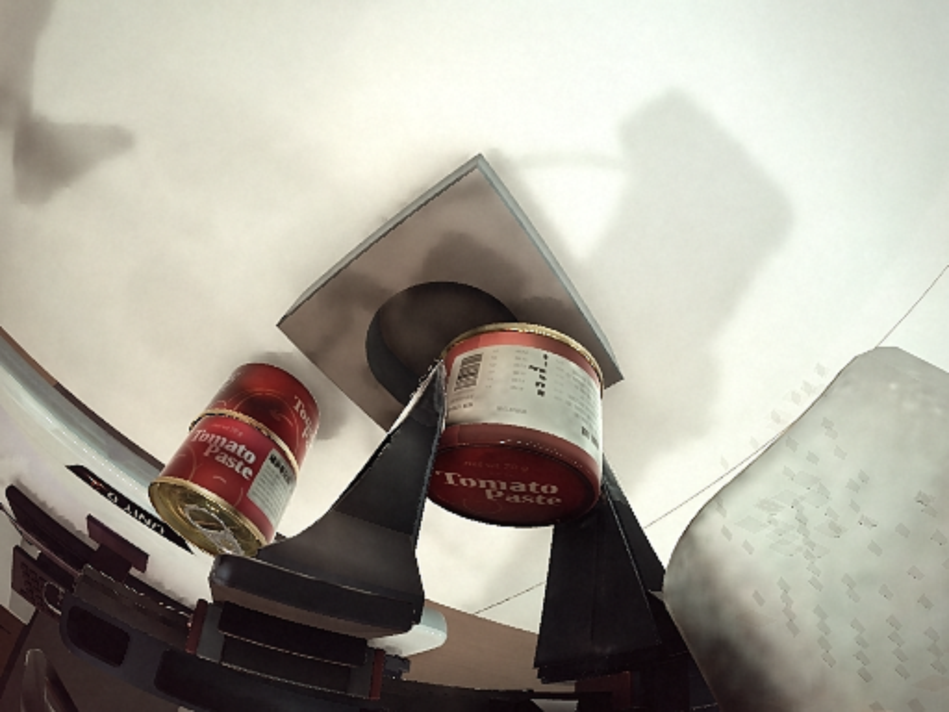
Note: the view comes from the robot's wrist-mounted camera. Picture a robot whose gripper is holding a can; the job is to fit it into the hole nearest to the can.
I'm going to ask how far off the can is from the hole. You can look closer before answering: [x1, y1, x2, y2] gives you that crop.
[200, 60, 770, 630]
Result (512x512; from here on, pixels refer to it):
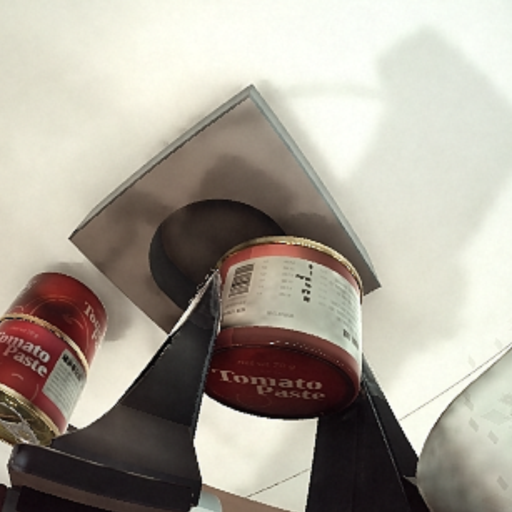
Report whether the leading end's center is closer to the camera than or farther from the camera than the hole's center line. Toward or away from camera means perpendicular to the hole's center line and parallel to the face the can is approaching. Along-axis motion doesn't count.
farther
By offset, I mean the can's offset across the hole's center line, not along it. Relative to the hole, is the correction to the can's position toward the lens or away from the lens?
Toward the lens
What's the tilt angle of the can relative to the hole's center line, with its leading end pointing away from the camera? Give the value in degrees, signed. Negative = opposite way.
-13
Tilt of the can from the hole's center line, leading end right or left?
right
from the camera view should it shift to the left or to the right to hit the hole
to the left
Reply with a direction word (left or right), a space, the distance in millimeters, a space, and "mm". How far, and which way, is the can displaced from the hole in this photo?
right 25 mm
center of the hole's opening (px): (220, 266)
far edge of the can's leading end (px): (282, 334)
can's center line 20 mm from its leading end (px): (280, 338)
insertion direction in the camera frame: [0.03, -0.55, 0.83]
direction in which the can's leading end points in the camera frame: [0.17, -0.71, 0.68]
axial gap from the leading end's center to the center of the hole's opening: 10 mm
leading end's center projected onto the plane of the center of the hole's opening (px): (285, 276)
